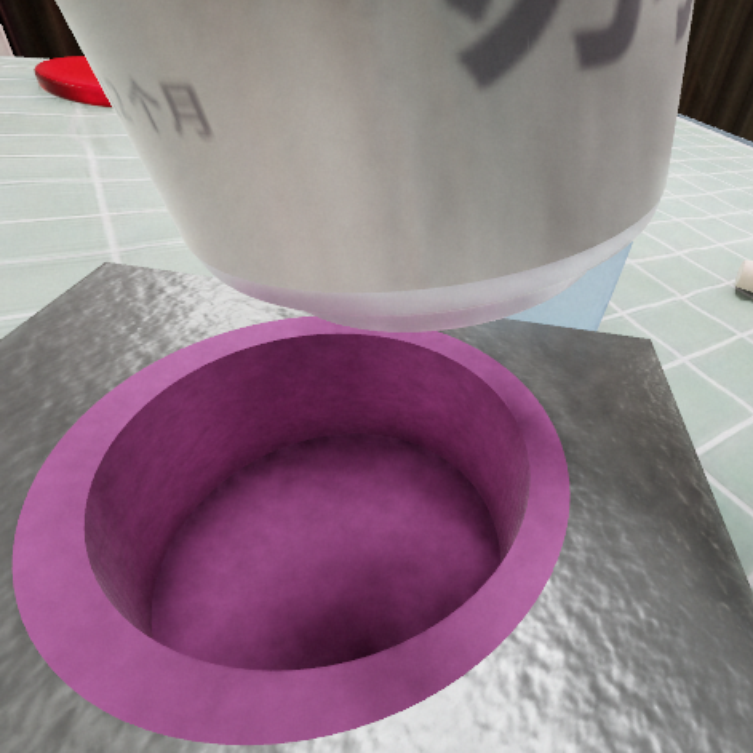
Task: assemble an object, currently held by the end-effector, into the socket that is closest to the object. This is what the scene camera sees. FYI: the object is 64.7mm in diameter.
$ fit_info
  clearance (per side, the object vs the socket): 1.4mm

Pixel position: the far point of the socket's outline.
x=350, y=333

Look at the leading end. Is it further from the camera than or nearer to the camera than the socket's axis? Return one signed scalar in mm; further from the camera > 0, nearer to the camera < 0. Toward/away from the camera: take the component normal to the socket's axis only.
13.6

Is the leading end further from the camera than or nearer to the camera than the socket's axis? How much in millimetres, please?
Further, 13.6 mm

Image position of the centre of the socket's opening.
x=336, y=450

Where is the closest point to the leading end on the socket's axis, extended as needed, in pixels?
x=324, y=277

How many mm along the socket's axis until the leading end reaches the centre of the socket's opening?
33.6 mm

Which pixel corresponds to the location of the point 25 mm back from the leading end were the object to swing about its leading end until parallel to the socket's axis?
x=460, y=54

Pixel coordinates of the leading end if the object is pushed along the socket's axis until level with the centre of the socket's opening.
x=427, y=396

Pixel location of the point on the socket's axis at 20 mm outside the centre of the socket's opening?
x=330, y=360

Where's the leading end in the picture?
x=442, y=240

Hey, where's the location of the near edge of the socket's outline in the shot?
x=310, y=668
